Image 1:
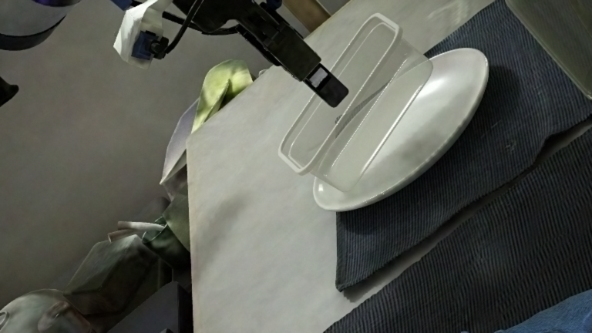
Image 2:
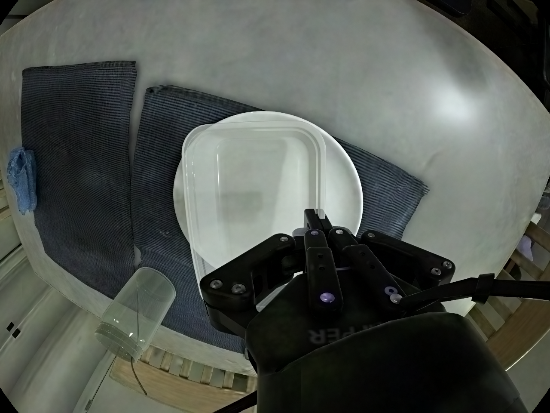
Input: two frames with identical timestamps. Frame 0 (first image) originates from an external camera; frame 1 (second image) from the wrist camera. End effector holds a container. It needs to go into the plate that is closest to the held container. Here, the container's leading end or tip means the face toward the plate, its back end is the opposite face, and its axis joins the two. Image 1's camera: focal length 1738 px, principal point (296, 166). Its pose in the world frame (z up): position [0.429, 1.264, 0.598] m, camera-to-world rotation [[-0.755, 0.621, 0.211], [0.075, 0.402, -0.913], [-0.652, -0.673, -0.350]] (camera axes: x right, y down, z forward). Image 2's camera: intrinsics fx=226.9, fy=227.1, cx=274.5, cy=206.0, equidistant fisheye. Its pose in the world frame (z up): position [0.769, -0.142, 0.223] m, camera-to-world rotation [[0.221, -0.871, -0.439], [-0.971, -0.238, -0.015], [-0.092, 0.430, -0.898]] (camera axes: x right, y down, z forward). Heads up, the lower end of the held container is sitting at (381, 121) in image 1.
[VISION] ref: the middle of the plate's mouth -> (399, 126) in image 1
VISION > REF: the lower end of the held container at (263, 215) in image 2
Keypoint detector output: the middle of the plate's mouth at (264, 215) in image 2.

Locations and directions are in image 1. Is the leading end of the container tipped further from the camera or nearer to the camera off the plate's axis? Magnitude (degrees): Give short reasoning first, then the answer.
If it were straight, the container would be seen about 69° from end-on
It's seen about 69° from end-on
Its back end leans 69 - 69 = 0°
=> 0°

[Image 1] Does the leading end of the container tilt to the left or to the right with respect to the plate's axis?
right
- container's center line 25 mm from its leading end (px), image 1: (359, 106)
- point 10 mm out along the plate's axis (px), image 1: (392, 119)
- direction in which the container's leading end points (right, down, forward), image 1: [0.79, 0.52, 0.33]
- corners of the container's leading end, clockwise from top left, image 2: (217, 142), (307, 139), (304, 279), (227, 276)
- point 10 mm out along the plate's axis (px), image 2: (262, 220)
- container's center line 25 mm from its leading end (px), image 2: (259, 223)
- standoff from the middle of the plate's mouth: 14.7 mm
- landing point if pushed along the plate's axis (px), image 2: (265, 208)
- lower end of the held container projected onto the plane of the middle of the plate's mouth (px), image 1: (392, 132)
